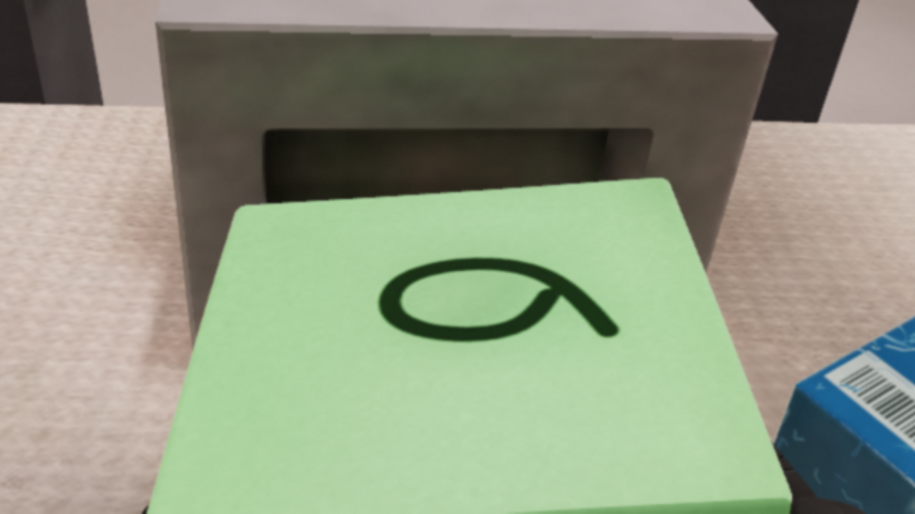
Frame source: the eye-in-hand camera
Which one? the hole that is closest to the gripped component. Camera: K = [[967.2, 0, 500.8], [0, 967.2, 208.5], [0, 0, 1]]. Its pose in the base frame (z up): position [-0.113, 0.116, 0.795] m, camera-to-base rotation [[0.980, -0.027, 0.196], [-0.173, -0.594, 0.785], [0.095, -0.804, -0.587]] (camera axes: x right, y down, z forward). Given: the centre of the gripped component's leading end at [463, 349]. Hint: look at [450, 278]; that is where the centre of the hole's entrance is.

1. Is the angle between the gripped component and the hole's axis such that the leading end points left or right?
right
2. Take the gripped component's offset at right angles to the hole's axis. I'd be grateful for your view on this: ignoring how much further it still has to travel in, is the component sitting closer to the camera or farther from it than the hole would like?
closer
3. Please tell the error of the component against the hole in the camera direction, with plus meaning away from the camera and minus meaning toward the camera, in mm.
-8 mm
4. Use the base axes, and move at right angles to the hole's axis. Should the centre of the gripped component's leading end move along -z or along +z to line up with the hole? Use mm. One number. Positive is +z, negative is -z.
-7
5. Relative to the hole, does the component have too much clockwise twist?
No.
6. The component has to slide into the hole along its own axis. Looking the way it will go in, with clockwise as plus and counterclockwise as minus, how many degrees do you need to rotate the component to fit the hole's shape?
+7°
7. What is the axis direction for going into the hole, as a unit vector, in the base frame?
[0.00, 1.00, 0.00]
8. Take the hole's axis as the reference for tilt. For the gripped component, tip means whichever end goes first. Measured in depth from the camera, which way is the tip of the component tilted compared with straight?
Away from the camera
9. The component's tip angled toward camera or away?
away
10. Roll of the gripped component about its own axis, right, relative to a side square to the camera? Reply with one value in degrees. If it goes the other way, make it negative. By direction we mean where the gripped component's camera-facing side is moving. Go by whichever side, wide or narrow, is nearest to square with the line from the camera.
-1
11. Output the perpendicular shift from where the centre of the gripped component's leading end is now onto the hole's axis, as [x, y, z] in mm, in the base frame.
[1.7, 0.0, -7.4]
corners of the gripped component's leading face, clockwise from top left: [233, 199], [667, 173], [648, 469], [295, 494]
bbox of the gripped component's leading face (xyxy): [233, 173, 667, 494]
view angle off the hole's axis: 42°
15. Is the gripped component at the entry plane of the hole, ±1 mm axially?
no
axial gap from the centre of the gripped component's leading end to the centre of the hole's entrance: 28 mm
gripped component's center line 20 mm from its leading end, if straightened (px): [480, 435]
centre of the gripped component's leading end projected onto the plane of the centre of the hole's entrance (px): [444, 251]
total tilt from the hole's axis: 8°
